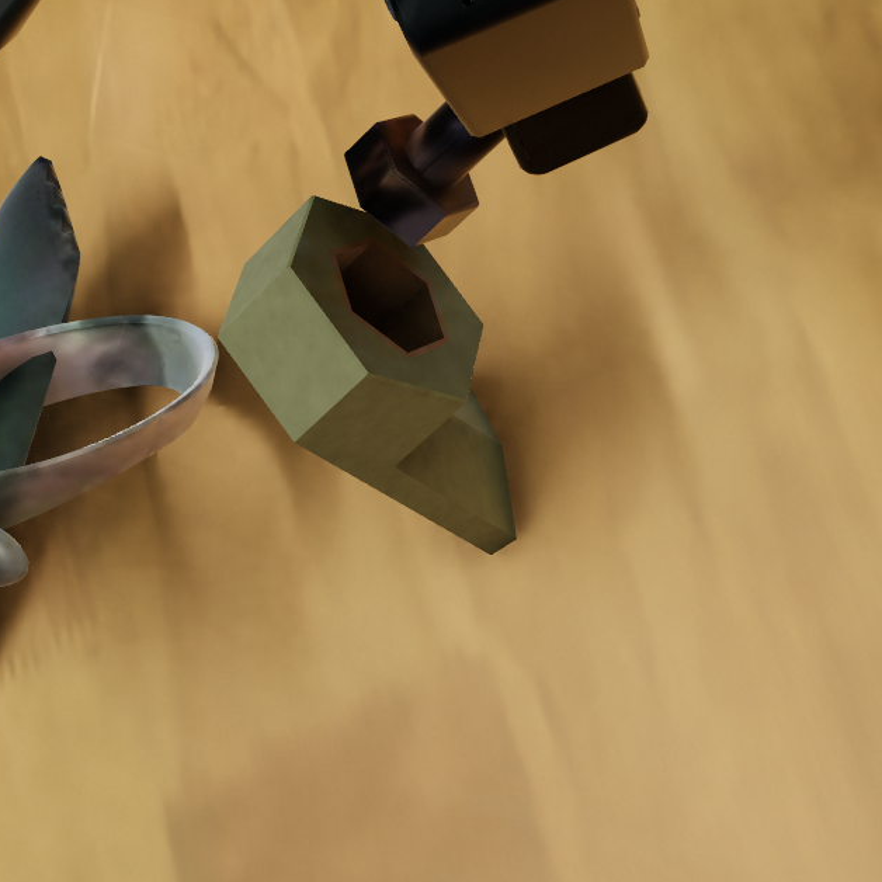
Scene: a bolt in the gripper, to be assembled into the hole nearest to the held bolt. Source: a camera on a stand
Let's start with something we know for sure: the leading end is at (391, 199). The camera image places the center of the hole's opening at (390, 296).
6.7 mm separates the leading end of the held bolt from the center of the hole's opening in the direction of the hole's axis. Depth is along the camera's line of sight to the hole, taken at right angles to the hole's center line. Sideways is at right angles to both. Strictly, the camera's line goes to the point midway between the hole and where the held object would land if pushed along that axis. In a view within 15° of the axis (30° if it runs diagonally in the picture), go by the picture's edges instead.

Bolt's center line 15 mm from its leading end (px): (448, 145)
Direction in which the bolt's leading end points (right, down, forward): [-0.63, 0.54, 0.55]
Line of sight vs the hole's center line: 58 degrees
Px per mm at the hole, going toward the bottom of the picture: 6.0
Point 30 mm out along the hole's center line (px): (504, 187)
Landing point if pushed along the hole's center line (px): (367, 223)
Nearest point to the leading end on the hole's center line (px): (415, 273)
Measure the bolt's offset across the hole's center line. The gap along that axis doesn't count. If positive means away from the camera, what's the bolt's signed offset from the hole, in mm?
+11 mm
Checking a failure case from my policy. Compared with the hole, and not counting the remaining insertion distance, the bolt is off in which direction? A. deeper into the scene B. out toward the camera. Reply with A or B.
A
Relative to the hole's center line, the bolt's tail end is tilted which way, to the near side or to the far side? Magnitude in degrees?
Far side, 1 degree
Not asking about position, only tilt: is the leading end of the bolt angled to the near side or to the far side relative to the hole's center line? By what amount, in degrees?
Near side, 1 degree
